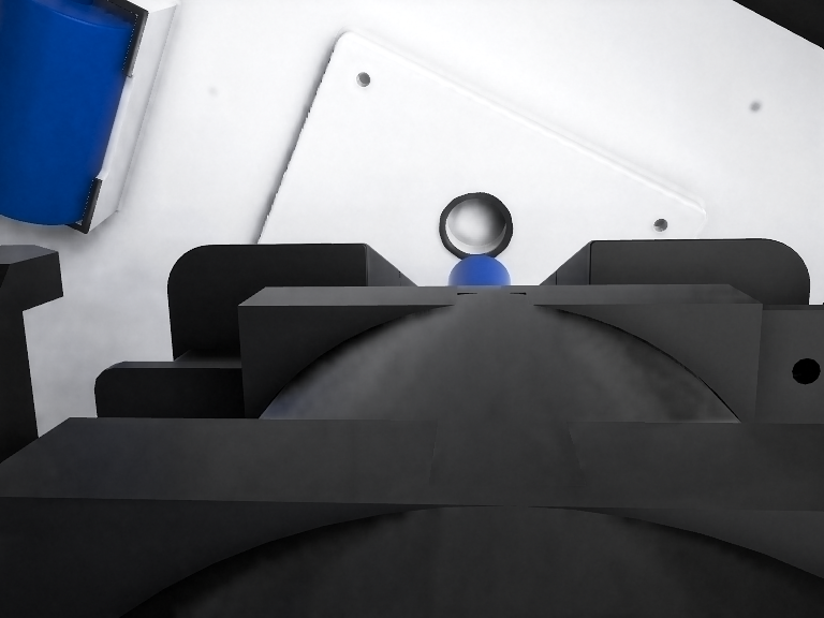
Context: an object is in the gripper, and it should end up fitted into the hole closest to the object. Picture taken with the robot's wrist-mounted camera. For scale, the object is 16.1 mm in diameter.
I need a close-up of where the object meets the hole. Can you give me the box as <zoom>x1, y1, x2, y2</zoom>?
<zoom>370, 160, 560, 350</zoom>
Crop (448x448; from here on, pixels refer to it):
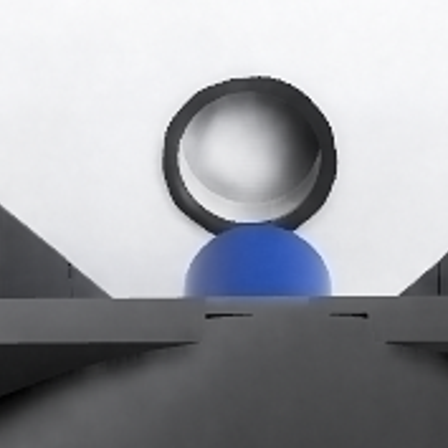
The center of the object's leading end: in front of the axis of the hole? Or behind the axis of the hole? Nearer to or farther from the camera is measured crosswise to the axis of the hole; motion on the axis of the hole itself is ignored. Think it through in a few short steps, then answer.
Leading end at (257, 291), hole at (248, 159)
Gap along the axis ≈ 25.9 mm
Pushed straight in, it lands at (262, 201)
Its miss has a component of 40.8 px away from the viewer
Scale that way ≈ 7.72 px/mm
Offset = 40.8 / 7.72 = 5.3 mm
Answer: behind
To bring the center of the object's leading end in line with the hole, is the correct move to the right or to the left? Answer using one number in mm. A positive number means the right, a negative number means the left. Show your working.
Leading end at (257, 291), hole at (248, 159)
Gap along the axis ≈ 25.9 mm
Pushed straight in, it lands at (262, 201)
Its miss has a component of 15.8 px to the right
Scale that way ≈ 8.3 px/mm
Offset = 15.8 / 8.3 = 1.9 mm
Answer: -1.9
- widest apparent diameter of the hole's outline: 143 px
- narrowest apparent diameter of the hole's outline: 133 px
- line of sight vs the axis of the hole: 21°
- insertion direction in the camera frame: [0.10, -0.45, 0.89]
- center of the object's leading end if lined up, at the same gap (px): (242, 246)
